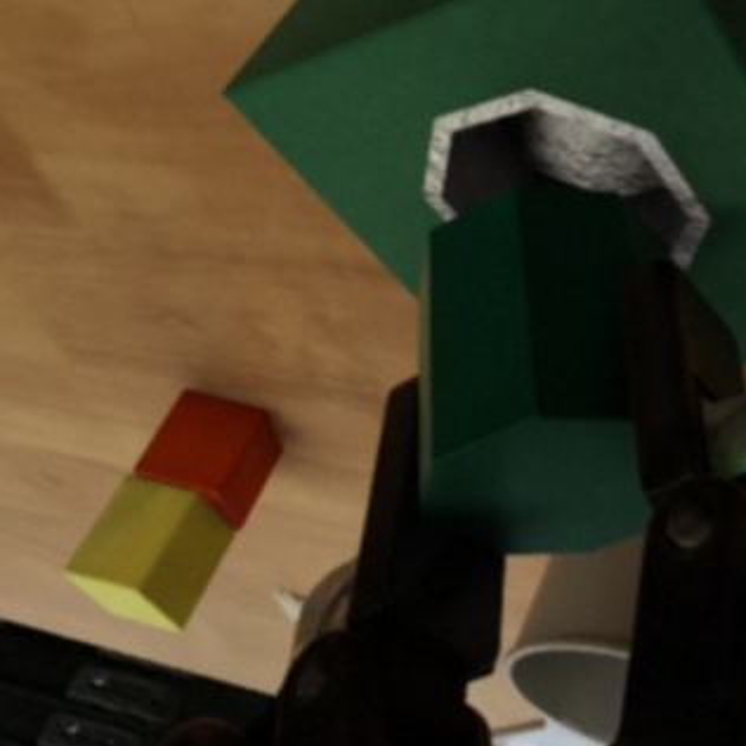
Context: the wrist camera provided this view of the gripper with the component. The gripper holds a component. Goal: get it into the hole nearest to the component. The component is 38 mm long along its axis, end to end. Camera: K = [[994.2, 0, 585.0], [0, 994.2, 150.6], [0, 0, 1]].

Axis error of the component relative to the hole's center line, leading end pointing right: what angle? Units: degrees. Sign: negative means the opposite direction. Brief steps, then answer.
Leading end at (542,267)
30 mm back along its center line: (561,440)
If it were straight, that would be at (477,433)
The difference has a component of 80.4 px right
At about 7.32 px/mm, that's 80.4 / 7.32 = 11.0 mm
Its tail end leans asin(11.0 / 30) = 22° that way, so its leading end points left
Answer: -22
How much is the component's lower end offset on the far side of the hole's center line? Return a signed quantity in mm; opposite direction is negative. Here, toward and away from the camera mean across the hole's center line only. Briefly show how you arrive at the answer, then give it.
Leading end at (542,267), hole at (560,206)
Gap along the axis ≈ 9.0 mm
Pushed straight in, it lands at (558,226)
Its miss has a component of 18.3 px away from the camera
Scale that way ≈ 3.91 px/mm
Offset = 18.3 / 3.91 = 4.7 mm
Answer: +4.7
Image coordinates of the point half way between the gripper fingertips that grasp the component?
(559,352)
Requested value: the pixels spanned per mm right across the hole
6.2
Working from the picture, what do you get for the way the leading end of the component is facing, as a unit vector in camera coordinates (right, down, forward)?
[-0.12, -0.70, 0.70]
